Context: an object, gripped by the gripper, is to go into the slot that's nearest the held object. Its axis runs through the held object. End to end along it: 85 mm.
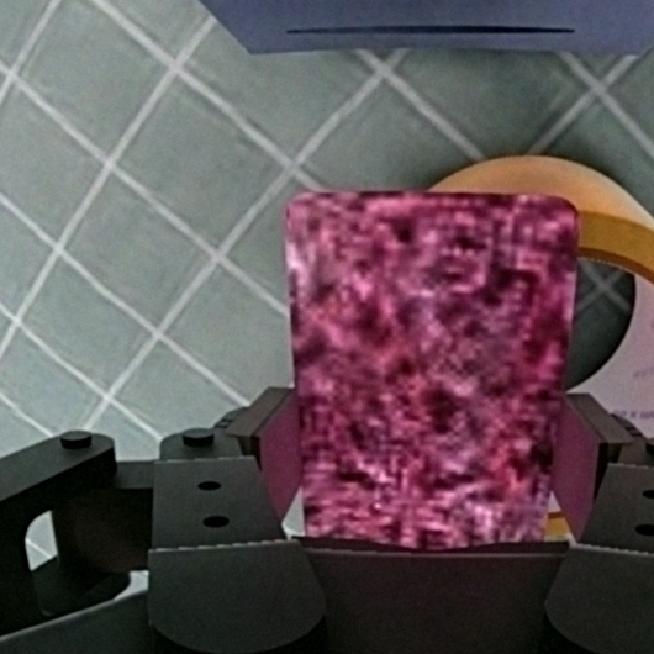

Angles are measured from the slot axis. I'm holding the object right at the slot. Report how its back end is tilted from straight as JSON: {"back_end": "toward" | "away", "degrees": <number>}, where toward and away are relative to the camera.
{"back_end": "away", "degrees": 13.4}

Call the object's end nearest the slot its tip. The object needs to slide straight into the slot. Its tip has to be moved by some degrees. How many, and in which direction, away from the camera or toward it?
13.4 degrees, away from the camera.

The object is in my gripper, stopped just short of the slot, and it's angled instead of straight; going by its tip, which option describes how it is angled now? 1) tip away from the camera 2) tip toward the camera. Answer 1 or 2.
2

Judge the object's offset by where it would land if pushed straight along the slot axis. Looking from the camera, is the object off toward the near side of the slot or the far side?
Near side
